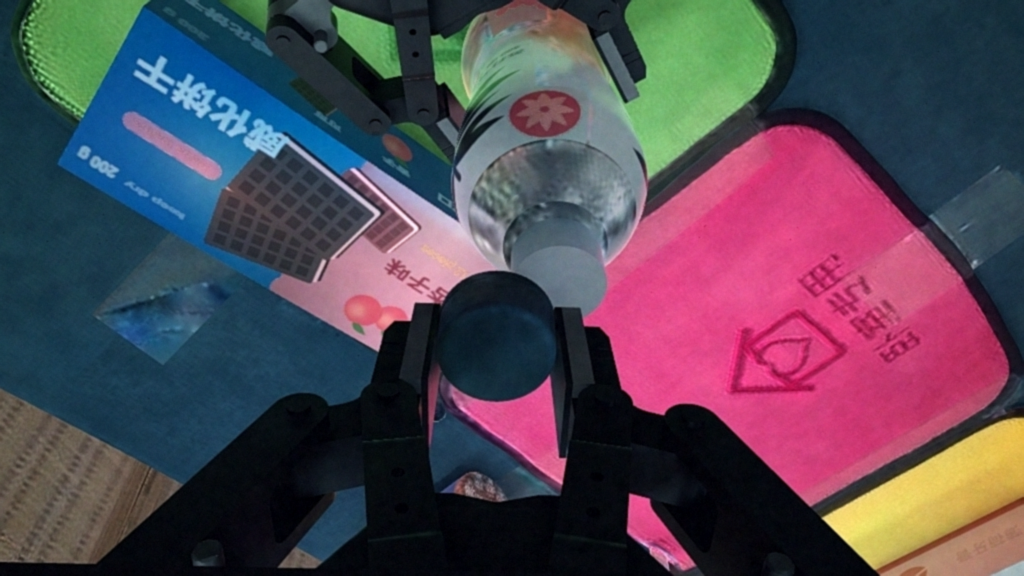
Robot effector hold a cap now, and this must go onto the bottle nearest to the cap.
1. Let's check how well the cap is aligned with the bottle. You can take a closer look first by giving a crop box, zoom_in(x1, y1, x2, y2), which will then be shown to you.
zoom_in(310, 110, 620, 420)
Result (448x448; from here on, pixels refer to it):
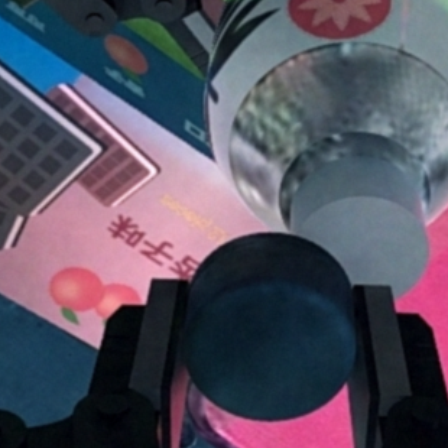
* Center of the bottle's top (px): (360, 255)
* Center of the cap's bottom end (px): (270, 303)
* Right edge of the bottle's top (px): (430, 251)
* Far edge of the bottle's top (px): (361, 310)
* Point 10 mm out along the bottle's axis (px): (363, 285)
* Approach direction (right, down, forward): [-0.01, -0.57, 0.82]
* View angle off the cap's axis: 32 degrees
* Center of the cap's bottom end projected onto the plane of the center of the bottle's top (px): (270, 275)
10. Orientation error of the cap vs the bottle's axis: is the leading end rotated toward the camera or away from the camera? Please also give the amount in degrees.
Away, 5 degrees
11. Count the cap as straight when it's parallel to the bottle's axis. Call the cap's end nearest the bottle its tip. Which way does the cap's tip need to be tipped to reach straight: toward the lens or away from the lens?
Toward the lens, by 5°.
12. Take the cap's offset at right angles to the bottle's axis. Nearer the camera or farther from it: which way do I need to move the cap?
Nearer the camera.
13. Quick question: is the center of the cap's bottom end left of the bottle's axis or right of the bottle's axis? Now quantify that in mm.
Left, 17.7 mm
